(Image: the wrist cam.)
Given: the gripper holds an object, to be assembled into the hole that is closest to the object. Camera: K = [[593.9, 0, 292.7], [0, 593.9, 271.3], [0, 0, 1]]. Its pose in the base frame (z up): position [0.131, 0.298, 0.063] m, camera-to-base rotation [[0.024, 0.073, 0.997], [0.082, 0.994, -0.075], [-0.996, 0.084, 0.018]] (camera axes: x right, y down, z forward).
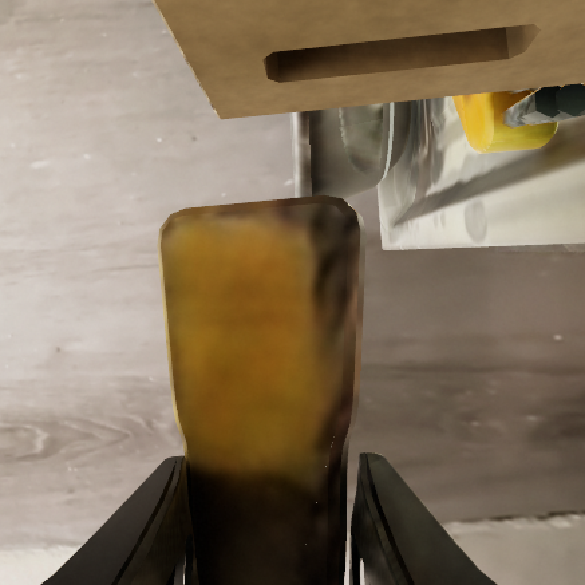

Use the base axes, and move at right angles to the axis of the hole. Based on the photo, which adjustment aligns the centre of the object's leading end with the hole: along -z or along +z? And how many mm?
-z, 22.6 mm

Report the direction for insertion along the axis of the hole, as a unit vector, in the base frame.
[0.00, -1.00, 0.00]

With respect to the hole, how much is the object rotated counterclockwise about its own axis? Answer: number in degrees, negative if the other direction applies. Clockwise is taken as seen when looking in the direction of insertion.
14

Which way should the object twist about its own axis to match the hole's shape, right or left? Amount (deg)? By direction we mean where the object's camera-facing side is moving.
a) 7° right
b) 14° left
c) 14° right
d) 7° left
c

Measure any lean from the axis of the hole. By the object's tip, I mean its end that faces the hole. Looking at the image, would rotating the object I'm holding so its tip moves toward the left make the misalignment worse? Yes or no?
No

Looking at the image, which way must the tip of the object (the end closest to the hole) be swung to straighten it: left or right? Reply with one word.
left

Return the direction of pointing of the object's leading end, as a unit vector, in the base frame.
[0.00, -1.00, -0.04]

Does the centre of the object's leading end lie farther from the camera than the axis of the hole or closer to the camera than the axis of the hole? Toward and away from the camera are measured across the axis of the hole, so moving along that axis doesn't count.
farther

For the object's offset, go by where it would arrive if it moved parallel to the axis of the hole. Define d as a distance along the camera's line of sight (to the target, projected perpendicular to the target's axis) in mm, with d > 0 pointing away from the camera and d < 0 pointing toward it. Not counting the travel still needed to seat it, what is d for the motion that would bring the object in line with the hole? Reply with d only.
-14.1

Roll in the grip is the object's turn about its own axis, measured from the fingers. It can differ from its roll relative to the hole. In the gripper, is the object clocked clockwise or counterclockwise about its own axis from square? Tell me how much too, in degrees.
counterclockwise, 18°

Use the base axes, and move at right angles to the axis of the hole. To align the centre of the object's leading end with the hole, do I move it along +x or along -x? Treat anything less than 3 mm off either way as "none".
-x

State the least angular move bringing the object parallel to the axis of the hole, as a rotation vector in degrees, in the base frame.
[-2, 0, 0]

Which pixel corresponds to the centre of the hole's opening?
[397, 55]

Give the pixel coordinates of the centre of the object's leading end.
[256, 203]

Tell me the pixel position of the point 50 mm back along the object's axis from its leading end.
[269, 513]

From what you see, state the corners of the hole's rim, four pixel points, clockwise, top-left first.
[261, 53], [546, 22], [520, 57], [269, 83]

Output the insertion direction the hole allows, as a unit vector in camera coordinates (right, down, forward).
[-0.08, -0.99, 0.08]

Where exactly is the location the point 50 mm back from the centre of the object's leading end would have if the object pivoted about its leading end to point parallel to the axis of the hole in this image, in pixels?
[281, 512]

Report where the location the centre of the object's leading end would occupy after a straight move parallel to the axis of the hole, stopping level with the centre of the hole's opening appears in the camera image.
[249, 107]
